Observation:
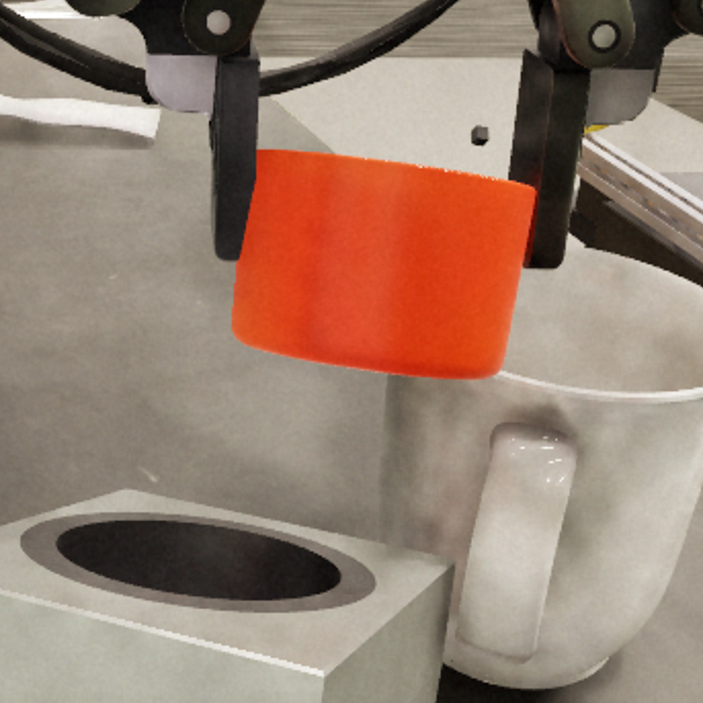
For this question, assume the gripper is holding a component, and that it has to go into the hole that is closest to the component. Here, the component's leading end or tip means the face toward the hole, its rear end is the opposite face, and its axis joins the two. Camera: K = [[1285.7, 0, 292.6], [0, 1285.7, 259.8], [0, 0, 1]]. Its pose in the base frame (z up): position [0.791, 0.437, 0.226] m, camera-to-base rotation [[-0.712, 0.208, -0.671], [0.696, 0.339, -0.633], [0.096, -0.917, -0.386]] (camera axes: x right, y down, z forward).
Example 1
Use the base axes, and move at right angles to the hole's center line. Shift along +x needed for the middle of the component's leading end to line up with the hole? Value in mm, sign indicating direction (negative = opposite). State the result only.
+8.3
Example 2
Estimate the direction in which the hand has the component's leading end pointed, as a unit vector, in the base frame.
[0.29, 0.23, -0.93]
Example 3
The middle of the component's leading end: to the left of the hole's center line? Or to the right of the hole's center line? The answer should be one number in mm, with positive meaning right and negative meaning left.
+26.0
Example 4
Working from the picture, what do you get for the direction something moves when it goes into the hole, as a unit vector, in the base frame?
[0.29, 0.23, -0.93]
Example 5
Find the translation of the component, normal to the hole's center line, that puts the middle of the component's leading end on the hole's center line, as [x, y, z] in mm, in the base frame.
[8.3, -27.7, -4.4]
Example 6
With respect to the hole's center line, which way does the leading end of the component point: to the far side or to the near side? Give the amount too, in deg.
0 deg
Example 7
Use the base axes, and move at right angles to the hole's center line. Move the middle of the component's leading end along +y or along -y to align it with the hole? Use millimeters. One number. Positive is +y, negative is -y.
-27.7
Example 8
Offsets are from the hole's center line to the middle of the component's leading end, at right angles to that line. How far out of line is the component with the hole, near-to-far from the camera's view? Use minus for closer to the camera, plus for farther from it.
-13.4 mm
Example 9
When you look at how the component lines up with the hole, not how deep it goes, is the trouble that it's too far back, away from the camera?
No
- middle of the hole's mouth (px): (199, 556)
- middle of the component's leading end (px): (364, 359)
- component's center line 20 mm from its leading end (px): (379, 252)
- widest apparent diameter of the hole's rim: 288 px
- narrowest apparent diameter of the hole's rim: 72 px
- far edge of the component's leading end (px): (359, 347)
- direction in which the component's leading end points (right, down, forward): [-0.14, 0.99, 0.02]
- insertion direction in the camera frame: [-0.13, 0.99, 0.01]
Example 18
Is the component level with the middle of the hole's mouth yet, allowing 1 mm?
no
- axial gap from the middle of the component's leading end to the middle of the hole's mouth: 43.9 mm
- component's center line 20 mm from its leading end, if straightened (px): (378, 252)
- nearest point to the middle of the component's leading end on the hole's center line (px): (229, 335)
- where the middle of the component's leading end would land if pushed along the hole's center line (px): (332, 593)
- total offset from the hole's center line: 29.3 mm
